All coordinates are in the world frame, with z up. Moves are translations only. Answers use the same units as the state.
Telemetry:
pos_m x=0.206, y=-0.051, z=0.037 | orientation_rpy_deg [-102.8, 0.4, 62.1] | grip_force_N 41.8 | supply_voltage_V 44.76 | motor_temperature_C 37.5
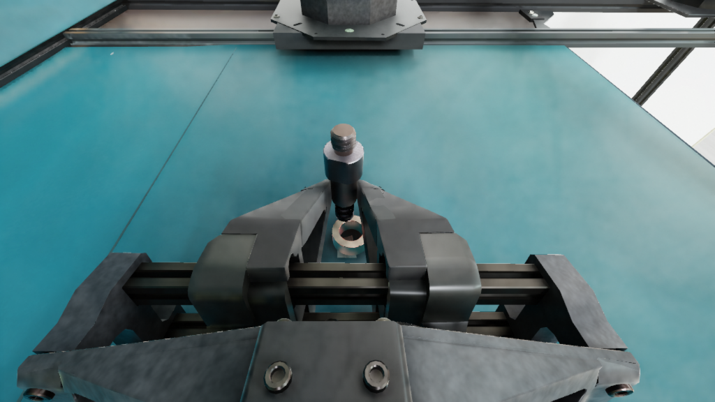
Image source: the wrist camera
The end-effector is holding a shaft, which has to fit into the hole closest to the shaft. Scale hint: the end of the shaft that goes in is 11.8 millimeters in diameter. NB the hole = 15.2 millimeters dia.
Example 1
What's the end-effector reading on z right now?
0.037

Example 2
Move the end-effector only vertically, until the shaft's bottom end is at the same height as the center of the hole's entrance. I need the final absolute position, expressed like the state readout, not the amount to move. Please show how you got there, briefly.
Now at x=0.206, y=-0.051, z=0.037
Move by x=0.000, y=0.000, z=-0.006
x: 0.206 + 0.000 = 0.206
y: -0.051 + 0.000 = -0.051
z: 0.037 - 0.006 = 0.031
Answer: x=0.206, y=-0.051, z=0.031

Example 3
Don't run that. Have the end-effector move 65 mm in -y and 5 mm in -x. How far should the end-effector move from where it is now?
x=-0.005, y=-0.065, z=0.000
